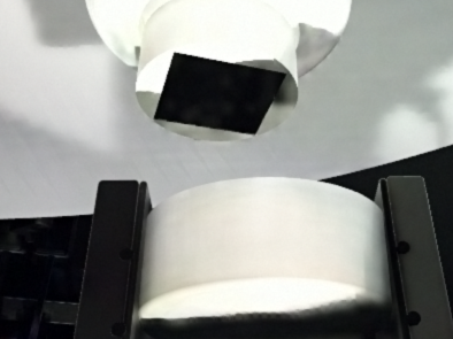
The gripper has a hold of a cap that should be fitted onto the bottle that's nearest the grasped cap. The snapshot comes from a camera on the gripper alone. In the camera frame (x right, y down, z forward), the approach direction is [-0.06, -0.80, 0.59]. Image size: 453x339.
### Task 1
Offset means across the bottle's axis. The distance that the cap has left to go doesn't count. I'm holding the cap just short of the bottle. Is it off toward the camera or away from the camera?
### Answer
It's off toward the camera.

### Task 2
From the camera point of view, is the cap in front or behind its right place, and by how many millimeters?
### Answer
In front, 2.1 mm

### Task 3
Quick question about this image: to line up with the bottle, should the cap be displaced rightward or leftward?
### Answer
It should be displaced leftward.

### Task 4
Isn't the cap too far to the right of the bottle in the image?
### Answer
Yes

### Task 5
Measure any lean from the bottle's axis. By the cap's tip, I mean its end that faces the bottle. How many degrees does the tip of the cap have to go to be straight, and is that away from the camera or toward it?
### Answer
4°, away from the camera

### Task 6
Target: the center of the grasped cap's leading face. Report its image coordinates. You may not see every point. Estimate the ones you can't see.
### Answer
(267, 230)

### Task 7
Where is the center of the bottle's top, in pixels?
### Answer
(218, 96)

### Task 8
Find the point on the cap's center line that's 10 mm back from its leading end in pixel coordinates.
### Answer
(267, 290)

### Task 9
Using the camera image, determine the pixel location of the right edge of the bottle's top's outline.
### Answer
(298, 97)

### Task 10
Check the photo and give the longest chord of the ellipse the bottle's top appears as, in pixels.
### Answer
163

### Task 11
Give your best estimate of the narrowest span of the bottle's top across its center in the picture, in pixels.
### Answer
99

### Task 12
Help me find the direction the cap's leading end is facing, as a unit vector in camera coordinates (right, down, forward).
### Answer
[-0.04, -0.84, 0.53]

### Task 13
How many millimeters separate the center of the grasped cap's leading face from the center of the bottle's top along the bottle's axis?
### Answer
29.7 mm

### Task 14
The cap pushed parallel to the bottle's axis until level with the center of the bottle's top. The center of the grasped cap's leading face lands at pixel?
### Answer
(264, 90)

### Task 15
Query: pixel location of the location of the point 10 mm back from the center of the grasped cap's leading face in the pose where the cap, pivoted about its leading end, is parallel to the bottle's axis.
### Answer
(268, 288)
